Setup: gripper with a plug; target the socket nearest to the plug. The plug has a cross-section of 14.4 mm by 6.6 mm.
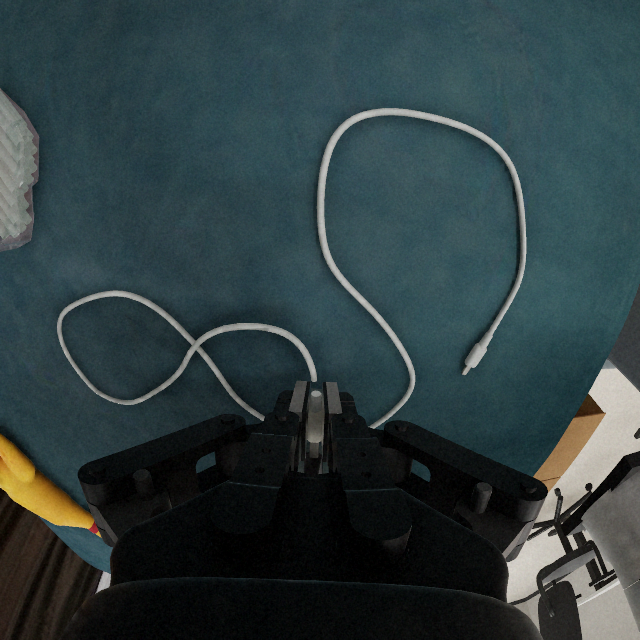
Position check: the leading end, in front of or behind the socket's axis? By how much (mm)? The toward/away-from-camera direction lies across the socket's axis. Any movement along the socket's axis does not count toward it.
Behind, 9.5 mm

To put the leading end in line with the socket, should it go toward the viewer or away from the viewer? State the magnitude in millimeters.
Toward, 9.5 mm

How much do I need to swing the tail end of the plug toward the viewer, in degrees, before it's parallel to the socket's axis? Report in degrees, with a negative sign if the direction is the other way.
-1

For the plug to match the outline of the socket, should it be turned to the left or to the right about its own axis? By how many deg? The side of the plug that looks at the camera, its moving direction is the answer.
Right, 1 degree

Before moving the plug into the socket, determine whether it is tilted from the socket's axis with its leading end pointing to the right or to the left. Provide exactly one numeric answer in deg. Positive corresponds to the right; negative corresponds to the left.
+4

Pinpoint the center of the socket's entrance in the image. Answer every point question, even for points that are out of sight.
[313, 466]

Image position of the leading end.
[314, 448]

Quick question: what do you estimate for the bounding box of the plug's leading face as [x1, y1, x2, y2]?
[309, 439, 319, 457]

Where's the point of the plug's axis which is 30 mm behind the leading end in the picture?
[315, 405]

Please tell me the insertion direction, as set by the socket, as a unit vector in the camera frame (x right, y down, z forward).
[-0.11, 0.88, 0.47]

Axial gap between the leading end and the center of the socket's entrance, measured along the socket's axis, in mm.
2.4 mm

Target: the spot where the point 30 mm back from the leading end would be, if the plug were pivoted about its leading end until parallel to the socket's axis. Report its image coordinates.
[320, 405]

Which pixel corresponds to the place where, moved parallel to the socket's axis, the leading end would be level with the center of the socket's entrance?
[313, 451]
